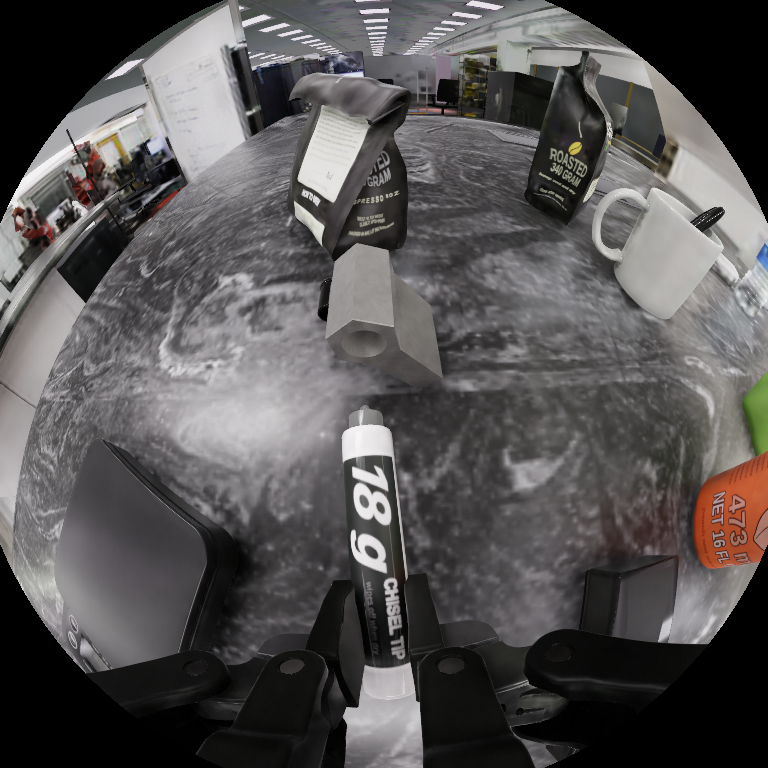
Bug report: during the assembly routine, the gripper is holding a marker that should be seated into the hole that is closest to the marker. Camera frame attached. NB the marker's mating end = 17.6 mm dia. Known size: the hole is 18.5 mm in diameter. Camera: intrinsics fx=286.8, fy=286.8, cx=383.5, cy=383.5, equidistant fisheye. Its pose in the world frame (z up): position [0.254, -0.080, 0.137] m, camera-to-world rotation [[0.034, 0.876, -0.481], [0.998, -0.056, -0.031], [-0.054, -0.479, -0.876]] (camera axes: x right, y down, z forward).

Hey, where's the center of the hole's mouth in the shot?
(364, 344)

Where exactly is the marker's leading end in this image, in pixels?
(364, 405)

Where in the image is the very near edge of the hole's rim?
(364, 330)

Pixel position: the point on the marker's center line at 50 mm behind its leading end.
(376, 545)

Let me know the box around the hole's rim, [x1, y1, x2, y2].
[341, 330, 386, 357]

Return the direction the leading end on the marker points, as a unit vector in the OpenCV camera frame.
[-0.10, -0.86, 0.51]

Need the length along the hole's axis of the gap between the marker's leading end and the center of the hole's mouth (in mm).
27 mm

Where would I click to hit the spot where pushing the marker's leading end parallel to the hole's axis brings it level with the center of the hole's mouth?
(364, 347)

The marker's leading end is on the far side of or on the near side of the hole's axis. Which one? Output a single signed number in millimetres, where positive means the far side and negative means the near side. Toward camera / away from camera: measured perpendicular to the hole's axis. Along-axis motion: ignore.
2

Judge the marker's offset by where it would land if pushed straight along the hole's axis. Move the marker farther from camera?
No

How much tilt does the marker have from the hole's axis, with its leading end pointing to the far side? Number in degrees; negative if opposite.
2

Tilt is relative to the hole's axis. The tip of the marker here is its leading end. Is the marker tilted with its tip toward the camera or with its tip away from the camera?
It's tilted 2° with its tip away from the camera.

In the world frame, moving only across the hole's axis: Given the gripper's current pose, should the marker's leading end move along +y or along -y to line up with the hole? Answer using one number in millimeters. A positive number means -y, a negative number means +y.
0

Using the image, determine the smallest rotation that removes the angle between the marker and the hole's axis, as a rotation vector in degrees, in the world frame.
[0, 2, -4]

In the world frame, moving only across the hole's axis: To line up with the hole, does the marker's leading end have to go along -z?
no

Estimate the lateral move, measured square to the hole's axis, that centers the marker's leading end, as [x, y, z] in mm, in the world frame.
[0.0, 0.0, 1.8]
